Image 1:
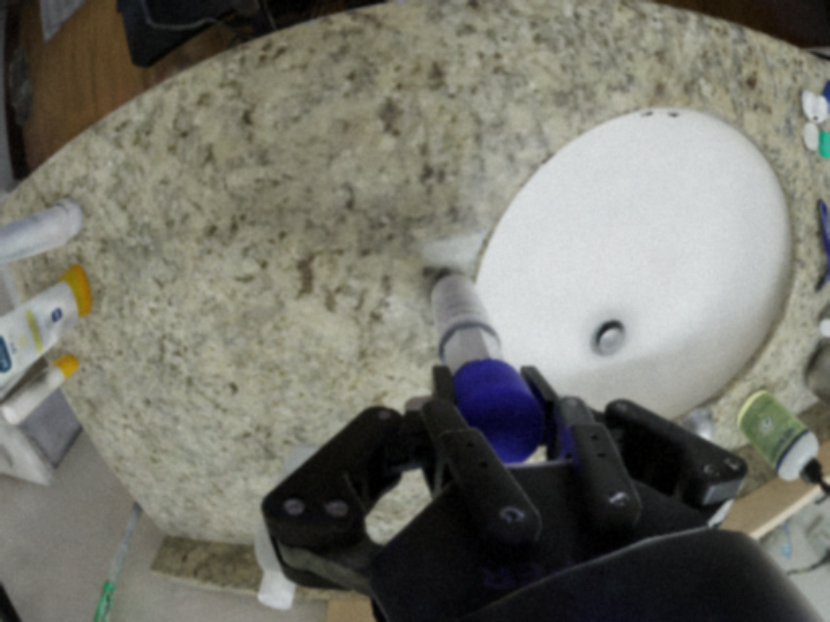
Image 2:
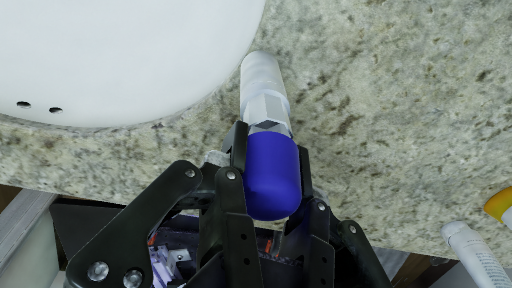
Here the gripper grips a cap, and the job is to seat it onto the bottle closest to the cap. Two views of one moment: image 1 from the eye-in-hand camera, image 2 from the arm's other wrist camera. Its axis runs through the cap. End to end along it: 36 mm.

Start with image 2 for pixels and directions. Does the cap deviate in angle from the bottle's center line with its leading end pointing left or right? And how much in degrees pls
right, 5 degrees
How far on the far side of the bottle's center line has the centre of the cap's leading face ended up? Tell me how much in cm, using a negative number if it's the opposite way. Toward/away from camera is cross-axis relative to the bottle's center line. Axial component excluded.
0.2
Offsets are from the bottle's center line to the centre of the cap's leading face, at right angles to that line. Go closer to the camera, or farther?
Closer.
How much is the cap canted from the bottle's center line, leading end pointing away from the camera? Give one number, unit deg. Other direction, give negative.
-10
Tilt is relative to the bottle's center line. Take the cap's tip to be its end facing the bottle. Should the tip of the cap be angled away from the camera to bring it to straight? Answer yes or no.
yes
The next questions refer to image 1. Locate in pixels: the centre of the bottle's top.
(479, 385)
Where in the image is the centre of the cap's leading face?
(486, 396)
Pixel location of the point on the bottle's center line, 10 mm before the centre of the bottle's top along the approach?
(483, 397)
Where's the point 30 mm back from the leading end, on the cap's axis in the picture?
(499, 431)
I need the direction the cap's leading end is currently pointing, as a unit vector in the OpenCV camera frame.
[0.01, -0.22, 0.98]
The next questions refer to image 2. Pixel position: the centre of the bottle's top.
(268, 138)
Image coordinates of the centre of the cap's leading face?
(267, 153)
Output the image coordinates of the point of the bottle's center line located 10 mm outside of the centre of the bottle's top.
(269, 148)
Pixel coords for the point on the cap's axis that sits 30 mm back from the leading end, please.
(266, 197)
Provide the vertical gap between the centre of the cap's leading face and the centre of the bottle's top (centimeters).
1.3 cm
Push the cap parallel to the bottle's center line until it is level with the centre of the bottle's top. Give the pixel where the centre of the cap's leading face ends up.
(266, 141)
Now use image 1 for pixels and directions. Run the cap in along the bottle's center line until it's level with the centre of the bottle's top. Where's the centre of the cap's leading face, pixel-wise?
(481, 381)
